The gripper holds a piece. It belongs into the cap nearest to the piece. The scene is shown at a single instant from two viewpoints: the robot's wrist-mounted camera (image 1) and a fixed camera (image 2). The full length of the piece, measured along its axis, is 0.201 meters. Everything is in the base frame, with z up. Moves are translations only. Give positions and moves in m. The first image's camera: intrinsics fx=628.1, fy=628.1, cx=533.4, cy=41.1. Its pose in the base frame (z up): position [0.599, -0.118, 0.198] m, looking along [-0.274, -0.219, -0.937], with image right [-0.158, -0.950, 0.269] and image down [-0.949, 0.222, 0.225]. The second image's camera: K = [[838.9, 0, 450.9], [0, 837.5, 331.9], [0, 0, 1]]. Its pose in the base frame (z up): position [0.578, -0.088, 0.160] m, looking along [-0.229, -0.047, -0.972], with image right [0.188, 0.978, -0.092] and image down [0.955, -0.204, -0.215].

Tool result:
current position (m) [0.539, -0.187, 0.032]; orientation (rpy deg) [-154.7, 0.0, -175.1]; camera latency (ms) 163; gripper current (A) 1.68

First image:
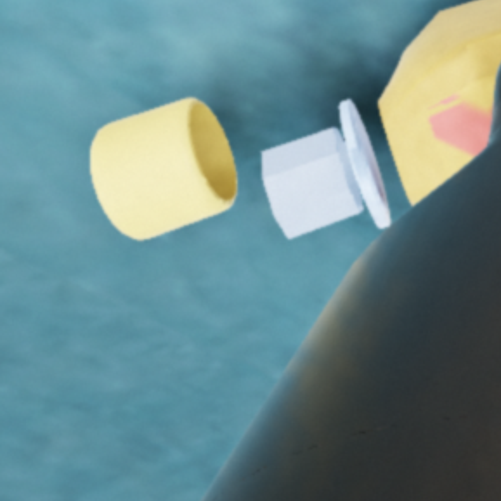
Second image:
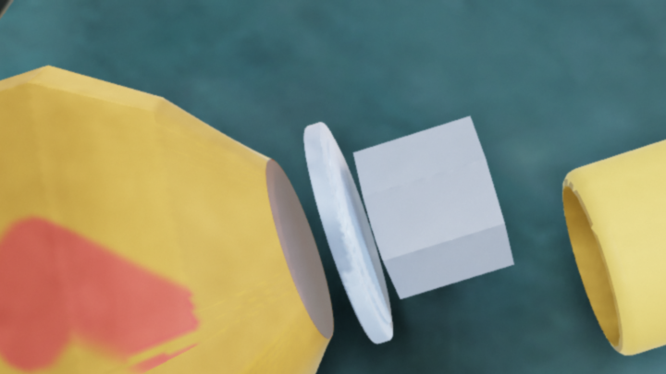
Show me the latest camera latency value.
163 ms
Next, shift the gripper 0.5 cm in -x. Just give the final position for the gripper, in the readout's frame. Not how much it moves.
[0.534, -0.187, 0.032]
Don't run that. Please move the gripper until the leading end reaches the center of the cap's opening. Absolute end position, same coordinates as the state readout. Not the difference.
[0.553, -0.175, 0.028]
